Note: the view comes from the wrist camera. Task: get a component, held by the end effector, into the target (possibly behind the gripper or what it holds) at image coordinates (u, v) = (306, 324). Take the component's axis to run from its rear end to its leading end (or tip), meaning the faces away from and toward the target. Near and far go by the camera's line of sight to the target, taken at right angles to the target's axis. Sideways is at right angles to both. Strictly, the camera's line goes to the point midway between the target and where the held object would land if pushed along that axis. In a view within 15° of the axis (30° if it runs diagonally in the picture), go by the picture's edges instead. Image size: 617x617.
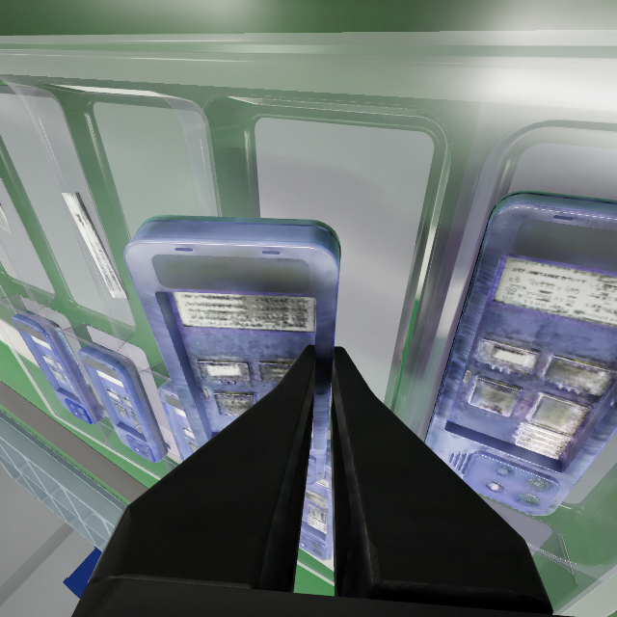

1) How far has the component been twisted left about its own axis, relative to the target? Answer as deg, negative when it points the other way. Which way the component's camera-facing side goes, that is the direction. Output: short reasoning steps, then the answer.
Across its leading end, its midline runs from (189, 367) to (348, 375)
Matched to the target, that would run from (189, 368) to (348, 374)
So it's rolled about 1° right
Answer: -1

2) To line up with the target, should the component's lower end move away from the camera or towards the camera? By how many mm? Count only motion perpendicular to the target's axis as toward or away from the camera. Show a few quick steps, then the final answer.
Leading end at (267, 371), target at (306, 324)
Gap along the axis ≈ 22.5 mm
Pushed straight in, it lands at (296, 337)
Its miss has a component of 15.9 px away from the camera
Scale that way ≈ 1.65 px/mm
Offset = 15.9 / 1.65 = 9.6 mm
Answer: Towards, 9.6 mm

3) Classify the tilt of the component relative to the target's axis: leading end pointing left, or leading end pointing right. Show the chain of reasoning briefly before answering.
Leading end at (267, 371)
10 mm back along its center line: (263, 393)
If it were straight, that would be at (252, 389)
The difference has a component of 11.1 px right
At about 2.79 px/mm, that's 11.1 / 2.79 = 4.0 mm
Its rear end leans asin(4.0 / 10) = 24° that way, so its leading end points left
Answer: Left
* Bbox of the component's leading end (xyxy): [147, 212, 340, 455]
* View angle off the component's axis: 52 deg
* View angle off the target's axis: 46 deg
